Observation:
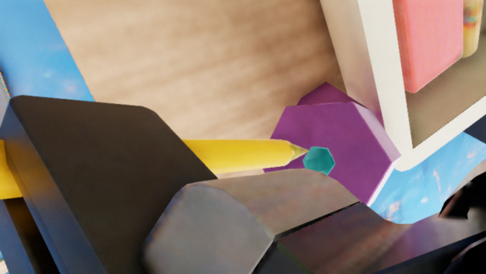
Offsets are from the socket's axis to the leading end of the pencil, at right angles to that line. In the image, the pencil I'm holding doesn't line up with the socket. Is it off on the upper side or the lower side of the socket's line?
upper
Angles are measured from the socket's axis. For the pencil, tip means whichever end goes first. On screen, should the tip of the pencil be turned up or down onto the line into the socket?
up
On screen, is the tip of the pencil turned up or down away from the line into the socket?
down
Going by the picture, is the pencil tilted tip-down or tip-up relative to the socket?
tip-down
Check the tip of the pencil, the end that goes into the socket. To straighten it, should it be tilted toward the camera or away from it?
Away from it
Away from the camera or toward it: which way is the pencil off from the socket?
away
